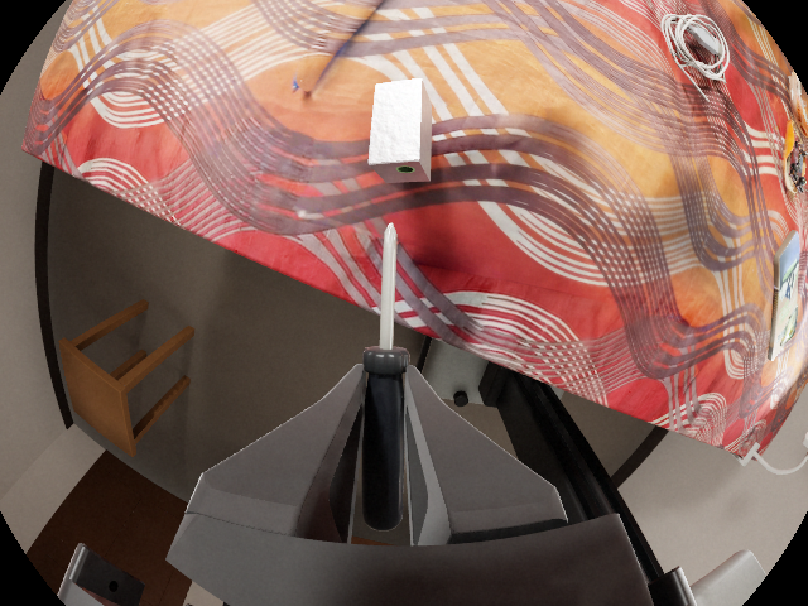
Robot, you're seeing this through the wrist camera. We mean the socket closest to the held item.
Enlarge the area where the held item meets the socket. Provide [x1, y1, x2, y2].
[330, 130, 510, 310]
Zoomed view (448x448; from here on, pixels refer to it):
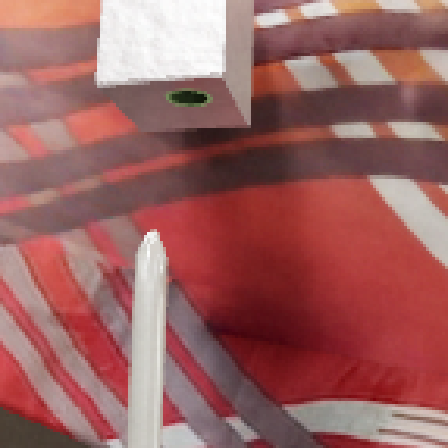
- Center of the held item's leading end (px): [153, 231]
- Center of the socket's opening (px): [188, 98]
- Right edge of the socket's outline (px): [207, 99]
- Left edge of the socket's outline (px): [169, 97]
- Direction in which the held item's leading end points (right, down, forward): [0.04, -1.00, -0.04]
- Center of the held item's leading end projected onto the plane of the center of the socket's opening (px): [160, 87]
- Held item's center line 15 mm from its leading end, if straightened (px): [148, 334]
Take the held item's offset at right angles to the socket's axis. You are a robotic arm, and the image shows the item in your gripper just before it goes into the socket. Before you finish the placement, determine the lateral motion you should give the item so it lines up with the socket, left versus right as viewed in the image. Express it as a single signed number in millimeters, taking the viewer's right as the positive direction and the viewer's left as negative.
+4 mm
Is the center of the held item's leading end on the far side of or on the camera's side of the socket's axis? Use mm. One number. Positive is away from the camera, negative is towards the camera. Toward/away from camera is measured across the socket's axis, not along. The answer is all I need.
-4
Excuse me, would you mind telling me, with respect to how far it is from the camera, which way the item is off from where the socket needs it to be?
Too near the camera
